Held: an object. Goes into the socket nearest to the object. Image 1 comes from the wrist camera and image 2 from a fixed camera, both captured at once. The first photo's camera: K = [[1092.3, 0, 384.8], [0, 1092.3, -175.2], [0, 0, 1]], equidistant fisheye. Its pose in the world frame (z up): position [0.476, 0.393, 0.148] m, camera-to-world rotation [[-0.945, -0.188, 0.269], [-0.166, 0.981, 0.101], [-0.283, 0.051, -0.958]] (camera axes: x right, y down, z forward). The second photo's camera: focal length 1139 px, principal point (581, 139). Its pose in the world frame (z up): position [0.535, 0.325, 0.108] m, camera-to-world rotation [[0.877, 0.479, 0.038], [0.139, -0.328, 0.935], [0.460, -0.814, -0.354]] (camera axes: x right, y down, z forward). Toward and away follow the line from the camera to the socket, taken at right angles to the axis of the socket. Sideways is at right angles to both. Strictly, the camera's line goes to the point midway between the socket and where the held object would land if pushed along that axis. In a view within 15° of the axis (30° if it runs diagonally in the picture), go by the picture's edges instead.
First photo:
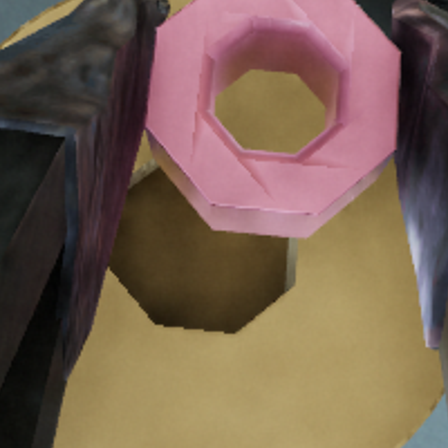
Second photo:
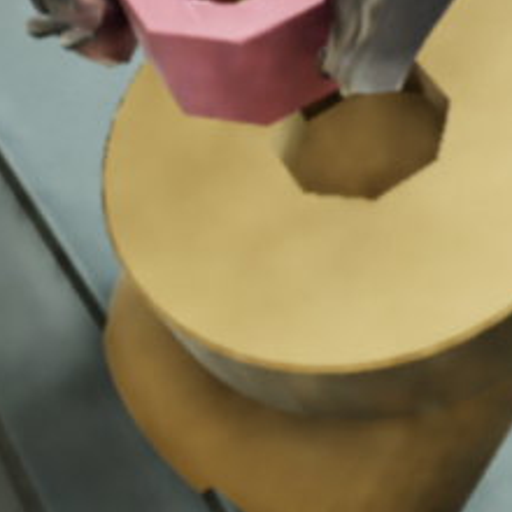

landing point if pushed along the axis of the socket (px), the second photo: (319, 168)
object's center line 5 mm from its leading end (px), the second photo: (247, 10)
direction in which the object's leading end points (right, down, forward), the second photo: [-0.03, 0.55, 0.83]
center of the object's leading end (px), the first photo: (268, 126)
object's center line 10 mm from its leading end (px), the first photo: (273, 98)
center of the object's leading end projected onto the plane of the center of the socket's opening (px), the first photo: (239, 180)
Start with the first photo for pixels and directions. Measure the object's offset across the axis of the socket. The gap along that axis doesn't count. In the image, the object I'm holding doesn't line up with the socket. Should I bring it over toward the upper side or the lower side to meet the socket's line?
lower
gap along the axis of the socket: 24.5 mm
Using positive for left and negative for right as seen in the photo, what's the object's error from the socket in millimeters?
-3.7 mm
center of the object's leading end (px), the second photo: (257, 42)
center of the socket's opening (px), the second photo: (360, 123)
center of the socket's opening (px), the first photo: (204, 236)
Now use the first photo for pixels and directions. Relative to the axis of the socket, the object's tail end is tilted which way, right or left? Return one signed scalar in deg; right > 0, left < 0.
-5.3
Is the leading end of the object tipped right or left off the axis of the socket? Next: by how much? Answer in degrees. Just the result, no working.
right, 5.3°
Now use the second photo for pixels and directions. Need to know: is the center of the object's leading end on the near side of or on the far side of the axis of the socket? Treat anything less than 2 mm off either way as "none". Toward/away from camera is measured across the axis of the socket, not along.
near side
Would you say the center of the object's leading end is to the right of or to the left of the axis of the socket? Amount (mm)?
left, 6.6 mm
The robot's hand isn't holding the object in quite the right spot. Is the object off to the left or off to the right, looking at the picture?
It's off to the left.
